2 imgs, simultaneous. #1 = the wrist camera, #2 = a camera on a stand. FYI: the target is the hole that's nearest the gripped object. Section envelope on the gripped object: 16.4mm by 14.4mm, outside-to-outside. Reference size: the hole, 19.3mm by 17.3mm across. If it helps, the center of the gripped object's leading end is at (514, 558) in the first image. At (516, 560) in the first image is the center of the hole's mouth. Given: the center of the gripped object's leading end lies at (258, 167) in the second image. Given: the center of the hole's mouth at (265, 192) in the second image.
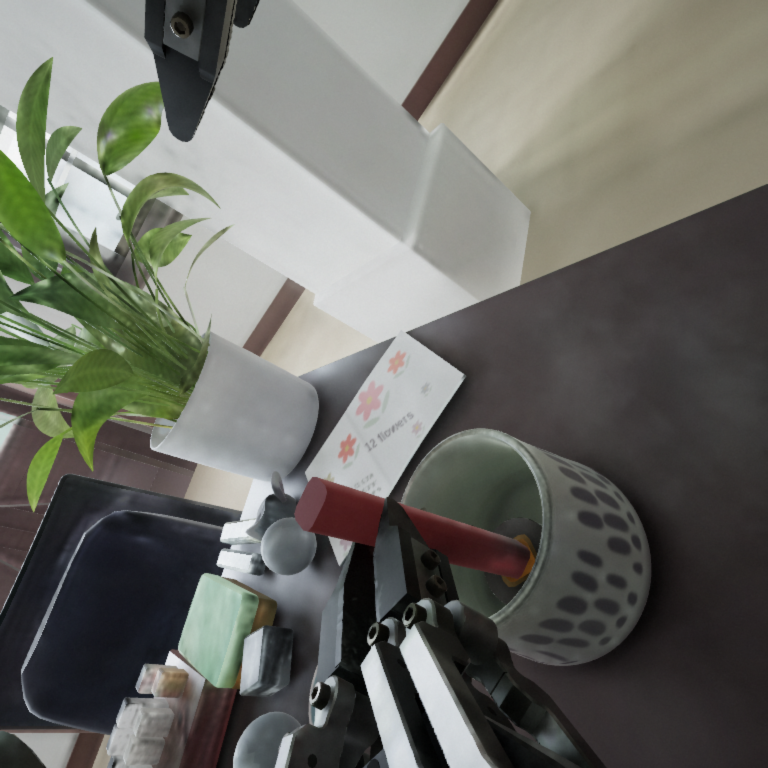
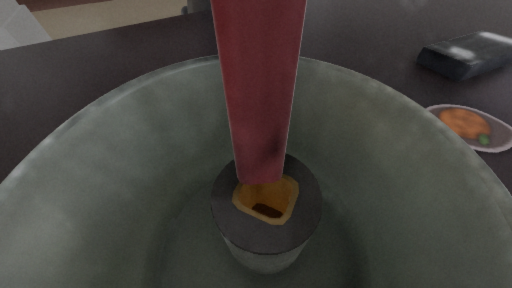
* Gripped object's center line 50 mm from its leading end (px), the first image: (447, 540)
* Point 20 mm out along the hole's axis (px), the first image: (492, 552)
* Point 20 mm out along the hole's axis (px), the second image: (266, 163)
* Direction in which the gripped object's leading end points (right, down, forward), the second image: [0.02, 0.69, 0.72]
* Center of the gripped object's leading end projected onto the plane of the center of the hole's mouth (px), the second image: (259, 180)
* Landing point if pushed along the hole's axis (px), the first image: (526, 562)

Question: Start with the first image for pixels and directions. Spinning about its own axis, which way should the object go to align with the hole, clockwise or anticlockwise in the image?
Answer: It should go clockwise.

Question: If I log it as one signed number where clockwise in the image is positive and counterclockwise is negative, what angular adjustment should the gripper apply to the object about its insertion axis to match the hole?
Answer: 31°

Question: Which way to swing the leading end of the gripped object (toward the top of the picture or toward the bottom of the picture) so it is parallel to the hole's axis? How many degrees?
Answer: Down, 2°

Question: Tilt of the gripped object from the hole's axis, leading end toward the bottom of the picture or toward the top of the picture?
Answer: Up

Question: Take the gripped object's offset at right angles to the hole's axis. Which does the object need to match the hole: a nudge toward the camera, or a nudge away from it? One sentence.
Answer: It needs a nudge away from the camera.

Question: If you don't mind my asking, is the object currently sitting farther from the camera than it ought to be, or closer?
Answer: closer

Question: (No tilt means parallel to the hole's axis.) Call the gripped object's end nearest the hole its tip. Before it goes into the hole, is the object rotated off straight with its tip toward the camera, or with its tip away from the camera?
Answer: It's rotated with its tip away from the camera.

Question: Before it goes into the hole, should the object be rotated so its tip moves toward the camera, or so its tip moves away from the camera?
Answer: It should be rotated so its tip moves toward the camera.

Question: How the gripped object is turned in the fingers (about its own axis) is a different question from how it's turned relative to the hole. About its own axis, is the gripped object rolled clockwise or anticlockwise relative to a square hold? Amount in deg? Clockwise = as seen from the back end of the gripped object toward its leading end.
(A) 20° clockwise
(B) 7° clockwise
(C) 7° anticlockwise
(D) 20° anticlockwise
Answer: D

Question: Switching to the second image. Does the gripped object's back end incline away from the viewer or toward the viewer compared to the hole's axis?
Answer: Away

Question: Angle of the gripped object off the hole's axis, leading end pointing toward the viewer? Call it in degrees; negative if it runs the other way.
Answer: +3
